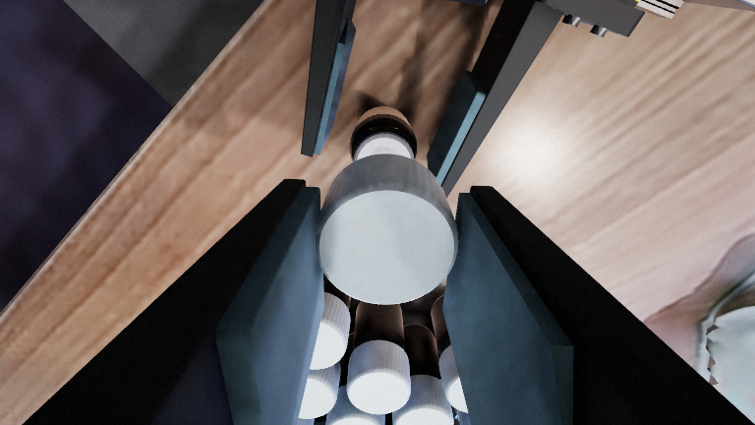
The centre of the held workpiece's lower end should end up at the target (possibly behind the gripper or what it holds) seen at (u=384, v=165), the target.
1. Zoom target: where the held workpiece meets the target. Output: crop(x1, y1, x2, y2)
crop(280, 80, 520, 320)
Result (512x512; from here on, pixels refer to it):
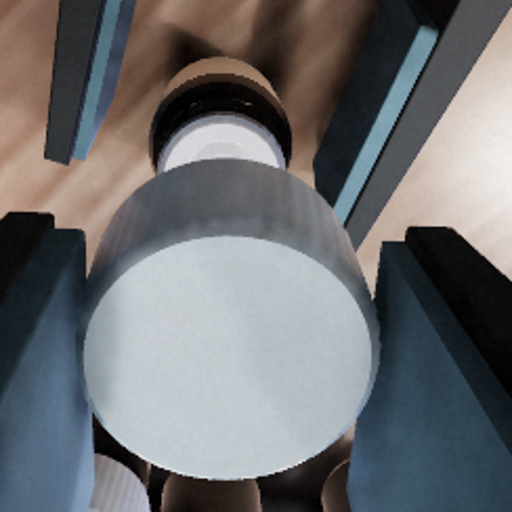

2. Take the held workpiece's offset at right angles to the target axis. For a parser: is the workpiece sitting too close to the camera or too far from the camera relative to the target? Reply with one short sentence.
It is too far from the camera.
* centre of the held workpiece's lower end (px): [224, 282]
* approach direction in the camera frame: [0.01, -0.40, 0.92]

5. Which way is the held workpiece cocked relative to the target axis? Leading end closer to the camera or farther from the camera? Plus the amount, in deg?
closer, 4°

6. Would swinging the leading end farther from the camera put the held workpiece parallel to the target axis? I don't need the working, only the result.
yes
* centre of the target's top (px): [221, 182]
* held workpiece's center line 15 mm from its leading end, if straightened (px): [226, 352]
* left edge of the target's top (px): [162, 185]
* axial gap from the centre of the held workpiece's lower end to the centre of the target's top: 31.4 mm
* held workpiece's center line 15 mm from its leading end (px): [226, 361]
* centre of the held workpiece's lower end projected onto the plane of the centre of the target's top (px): [221, 196]
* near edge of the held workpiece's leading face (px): [219, 156]
